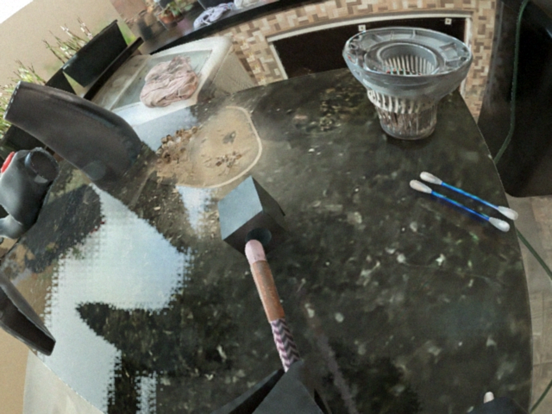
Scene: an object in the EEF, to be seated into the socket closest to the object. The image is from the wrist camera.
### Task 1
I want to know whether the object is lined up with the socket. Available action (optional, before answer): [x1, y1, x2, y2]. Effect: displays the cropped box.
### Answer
[190, 200, 300, 310]
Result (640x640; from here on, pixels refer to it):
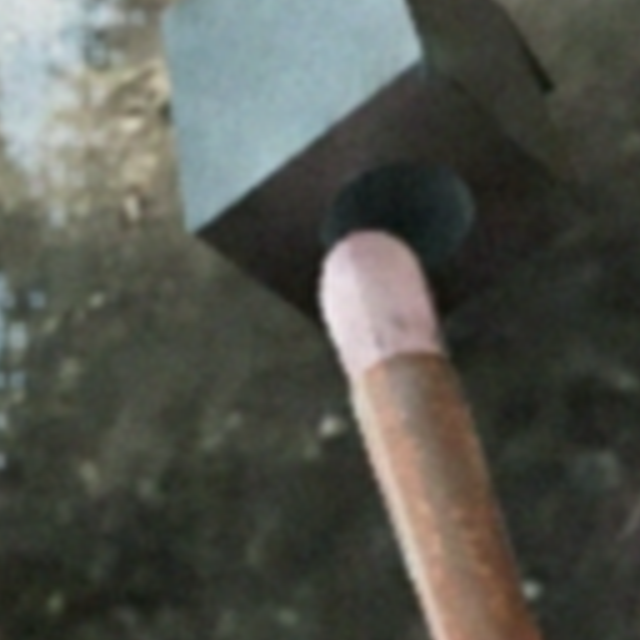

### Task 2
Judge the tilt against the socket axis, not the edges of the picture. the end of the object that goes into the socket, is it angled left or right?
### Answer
left

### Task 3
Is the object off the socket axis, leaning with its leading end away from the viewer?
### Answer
no

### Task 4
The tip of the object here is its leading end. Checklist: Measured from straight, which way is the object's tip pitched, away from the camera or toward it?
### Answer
The tip is pitched 9.8° toward the camera.

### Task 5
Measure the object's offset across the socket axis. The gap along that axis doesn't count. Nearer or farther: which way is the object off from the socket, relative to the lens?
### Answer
Nearer

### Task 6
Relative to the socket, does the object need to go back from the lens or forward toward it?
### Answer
Back from the lens, 2.5 mm.

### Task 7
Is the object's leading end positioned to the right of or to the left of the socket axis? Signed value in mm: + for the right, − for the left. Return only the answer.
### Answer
-4.0

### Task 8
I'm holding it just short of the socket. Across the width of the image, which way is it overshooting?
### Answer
To the left.

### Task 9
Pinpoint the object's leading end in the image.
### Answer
[359, 240]

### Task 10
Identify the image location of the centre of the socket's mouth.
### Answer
[398, 222]

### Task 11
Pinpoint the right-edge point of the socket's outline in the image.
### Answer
[474, 201]

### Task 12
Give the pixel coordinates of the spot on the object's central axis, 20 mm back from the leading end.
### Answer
[416, 422]

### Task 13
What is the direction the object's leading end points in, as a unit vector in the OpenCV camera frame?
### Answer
[-0.30, -0.68, 0.67]

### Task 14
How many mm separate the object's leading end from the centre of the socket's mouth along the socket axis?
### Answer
3.6 mm

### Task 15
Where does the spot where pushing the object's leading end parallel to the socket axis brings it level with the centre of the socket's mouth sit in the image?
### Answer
[352, 214]

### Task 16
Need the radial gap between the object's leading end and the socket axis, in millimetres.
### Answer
4.7
